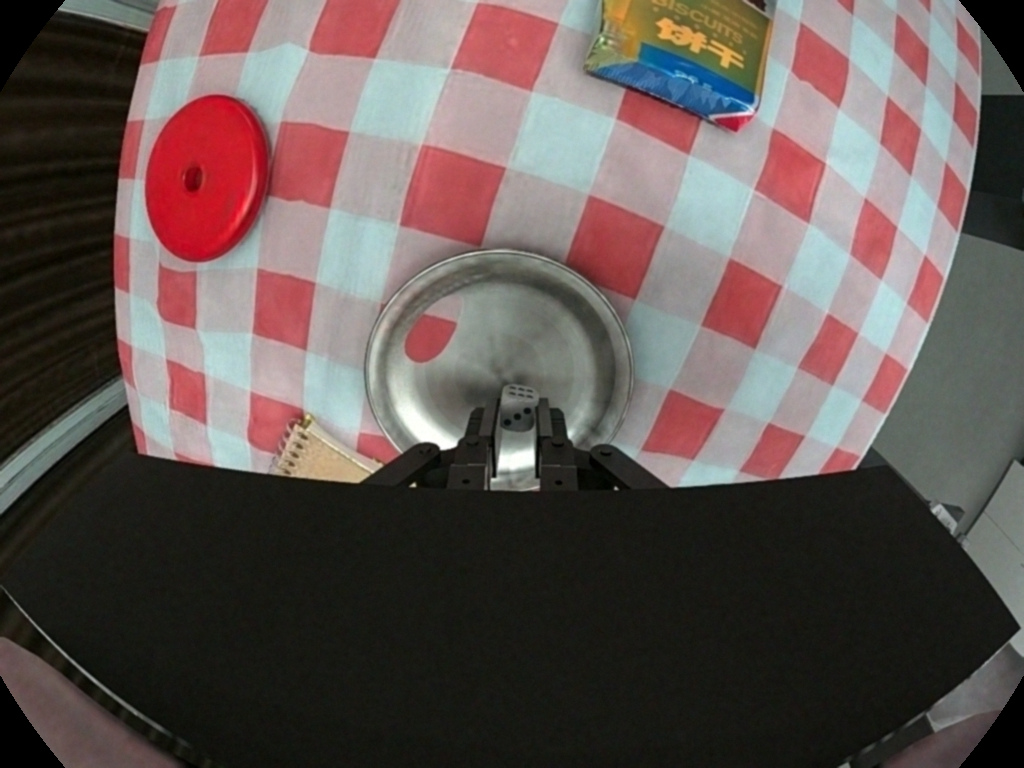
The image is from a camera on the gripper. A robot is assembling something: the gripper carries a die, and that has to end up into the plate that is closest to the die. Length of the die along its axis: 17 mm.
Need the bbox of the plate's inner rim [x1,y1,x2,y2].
[371, 254, 627, 488]

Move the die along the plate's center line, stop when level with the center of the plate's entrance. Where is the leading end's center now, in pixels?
(518, 397)

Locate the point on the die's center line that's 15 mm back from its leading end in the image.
(517, 414)

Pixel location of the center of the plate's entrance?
(497, 386)

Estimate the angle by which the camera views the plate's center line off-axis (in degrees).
25.4 deg

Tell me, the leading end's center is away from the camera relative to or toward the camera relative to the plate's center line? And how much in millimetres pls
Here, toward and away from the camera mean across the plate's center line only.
Away, 6.0 mm

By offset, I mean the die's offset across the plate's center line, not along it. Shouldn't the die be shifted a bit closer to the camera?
Yes

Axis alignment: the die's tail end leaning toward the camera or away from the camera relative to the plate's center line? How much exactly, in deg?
Toward, 0.3 deg

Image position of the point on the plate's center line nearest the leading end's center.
(497, 388)
